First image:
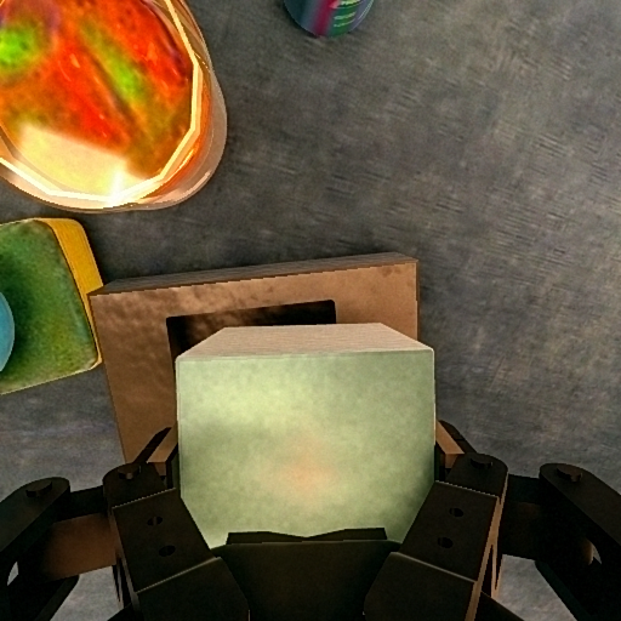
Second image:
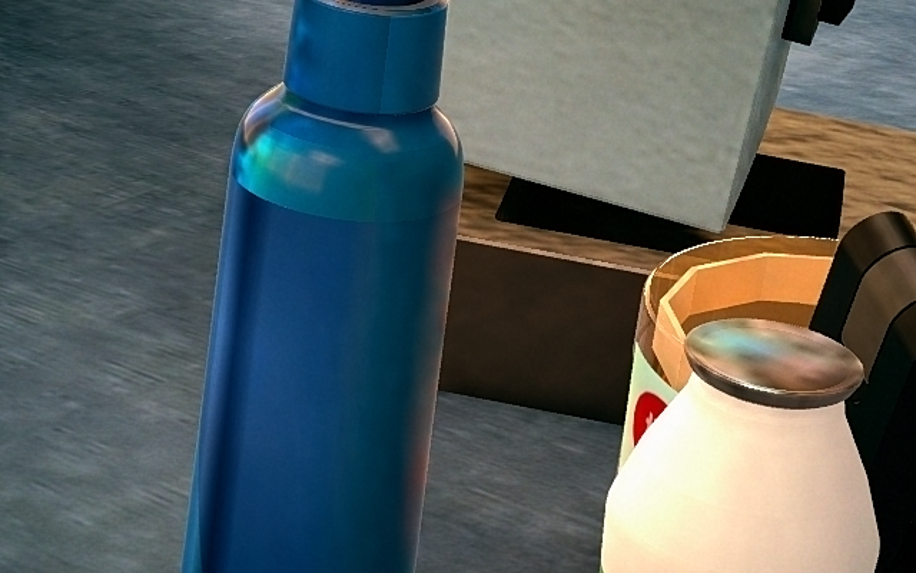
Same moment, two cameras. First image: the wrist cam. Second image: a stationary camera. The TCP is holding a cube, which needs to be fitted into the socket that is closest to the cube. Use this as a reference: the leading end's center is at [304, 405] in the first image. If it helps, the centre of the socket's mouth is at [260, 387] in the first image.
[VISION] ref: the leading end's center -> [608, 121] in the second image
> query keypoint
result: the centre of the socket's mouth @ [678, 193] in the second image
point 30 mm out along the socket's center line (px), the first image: [258, 419]
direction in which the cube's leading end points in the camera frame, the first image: [-0.02, -0.05, 1.00]
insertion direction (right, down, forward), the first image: [-0.10, -0.24, 0.97]
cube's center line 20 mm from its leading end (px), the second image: [623, 47]
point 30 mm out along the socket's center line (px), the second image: [699, 72]
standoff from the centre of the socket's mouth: 13 mm
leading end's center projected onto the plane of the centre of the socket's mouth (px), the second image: [600, 171]
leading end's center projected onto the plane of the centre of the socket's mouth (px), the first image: [302, 392]
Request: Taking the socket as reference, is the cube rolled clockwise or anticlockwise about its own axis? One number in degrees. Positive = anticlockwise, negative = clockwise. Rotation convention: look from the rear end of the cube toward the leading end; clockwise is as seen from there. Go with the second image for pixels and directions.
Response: -4
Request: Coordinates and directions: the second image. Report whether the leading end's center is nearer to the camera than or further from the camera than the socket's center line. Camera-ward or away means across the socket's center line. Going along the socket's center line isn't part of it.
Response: further
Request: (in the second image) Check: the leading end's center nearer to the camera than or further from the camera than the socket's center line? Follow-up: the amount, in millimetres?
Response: 6 mm further
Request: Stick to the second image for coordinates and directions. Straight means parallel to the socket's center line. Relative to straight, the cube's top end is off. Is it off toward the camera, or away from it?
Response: toward
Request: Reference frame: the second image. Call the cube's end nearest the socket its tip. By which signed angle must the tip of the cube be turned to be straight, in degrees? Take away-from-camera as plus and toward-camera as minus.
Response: -12°
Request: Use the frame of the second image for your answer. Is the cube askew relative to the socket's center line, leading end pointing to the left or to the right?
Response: left
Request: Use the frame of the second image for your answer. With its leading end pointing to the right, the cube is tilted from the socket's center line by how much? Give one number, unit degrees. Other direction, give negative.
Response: -3
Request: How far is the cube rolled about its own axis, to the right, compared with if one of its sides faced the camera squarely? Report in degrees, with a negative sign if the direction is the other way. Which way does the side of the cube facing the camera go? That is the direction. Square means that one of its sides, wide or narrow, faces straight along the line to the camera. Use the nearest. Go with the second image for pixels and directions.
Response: -7
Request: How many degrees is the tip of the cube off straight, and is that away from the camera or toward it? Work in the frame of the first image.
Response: 11°, away from the camera
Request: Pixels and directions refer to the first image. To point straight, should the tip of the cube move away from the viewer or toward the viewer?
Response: toward
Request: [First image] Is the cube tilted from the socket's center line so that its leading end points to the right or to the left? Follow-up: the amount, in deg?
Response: 4° right
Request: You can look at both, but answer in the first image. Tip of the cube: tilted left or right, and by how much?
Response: Right by 4°
